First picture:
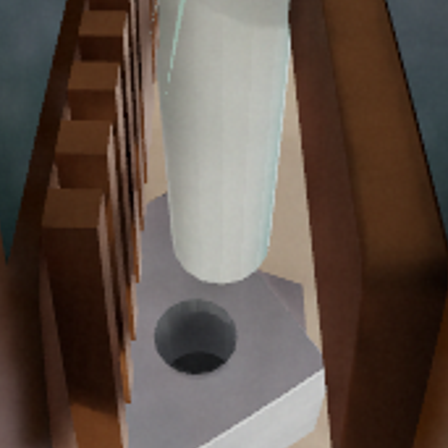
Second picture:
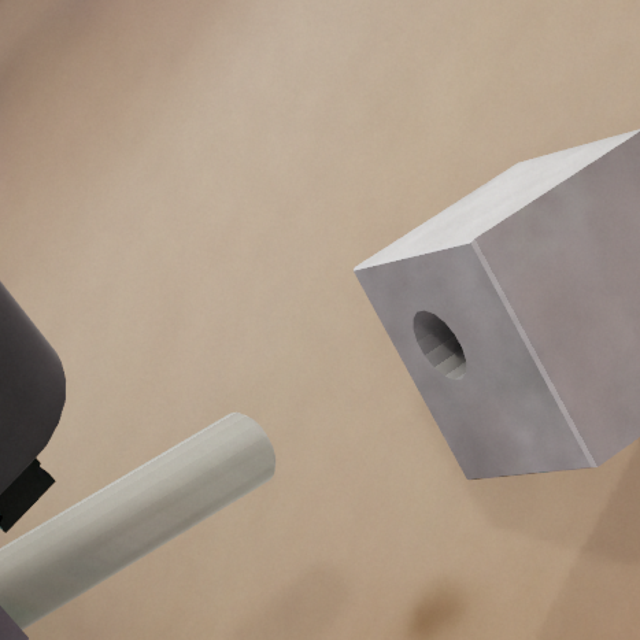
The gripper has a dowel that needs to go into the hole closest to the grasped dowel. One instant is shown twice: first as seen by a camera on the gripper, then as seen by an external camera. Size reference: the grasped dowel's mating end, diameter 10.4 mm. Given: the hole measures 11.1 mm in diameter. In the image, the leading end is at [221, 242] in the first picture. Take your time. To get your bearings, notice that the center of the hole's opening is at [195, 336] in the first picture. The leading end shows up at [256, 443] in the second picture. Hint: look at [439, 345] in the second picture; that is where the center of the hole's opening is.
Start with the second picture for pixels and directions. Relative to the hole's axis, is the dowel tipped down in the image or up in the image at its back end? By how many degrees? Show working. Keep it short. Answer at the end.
Leading end at [256, 443]
30 mm back along its center line: [78, 548]
If it were straight, that would be at [81, 558]
The difference has a component of 9.7 px up in the image
At about 7.57 px/mm, that's 9.7 / 7.57 = 1.3 mm
Its back end leans asin(1.3 / 30) = 2° that way, so its leading end points down in the image
So: up, 2°

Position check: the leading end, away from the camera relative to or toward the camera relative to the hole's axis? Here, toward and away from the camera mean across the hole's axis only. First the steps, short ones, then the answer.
The second picture: leading end at [256, 443], hole at [439, 345]
The first picture: leading end at [221, 242], hole at [195, 336]
Let g be the gap along the axis, d the offset away from the second picture's camera, and s the offset downward in the second picture
s ≈ -2.8 mm
In the second picture it looks 28.3 mm out along the axis: 0.89 g + 0.46 d = 28.3
In the first picture it looks 3.5 mm across the axis (right is positive): 0.76 d - 0.65 s = 3.5
Solving: g = 30.7 mm, d = 2.2 mm
So: away

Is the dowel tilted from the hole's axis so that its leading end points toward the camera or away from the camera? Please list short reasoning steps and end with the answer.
Leading end at [256, 443]
30 mm back along its center line: [78, 548]
If it were straight, that would be at [81, 558]
The difference has a component of 2.5 px toward the camera
At about 2.56 px/mm, that's 2.5 / 2.56 = 1.0 mm
Its back end leans asin(1.0 / 30) = 2° that way, so its leading end points away from the camera
So: away

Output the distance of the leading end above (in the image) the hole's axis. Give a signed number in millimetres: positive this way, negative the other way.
2.8
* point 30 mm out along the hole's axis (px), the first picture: [189, 241]
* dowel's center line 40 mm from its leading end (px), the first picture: [222, 42]
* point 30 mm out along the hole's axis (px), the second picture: [276, 454]
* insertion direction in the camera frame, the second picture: [0.74, -0.48, 0.48]
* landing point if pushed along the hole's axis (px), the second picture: [422, 332]
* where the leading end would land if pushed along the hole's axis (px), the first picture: [221, 339]

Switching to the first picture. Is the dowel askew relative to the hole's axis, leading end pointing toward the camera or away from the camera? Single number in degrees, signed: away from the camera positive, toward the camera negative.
3

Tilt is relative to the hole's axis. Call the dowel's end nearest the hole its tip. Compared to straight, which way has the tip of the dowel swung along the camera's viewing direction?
Away from the camera
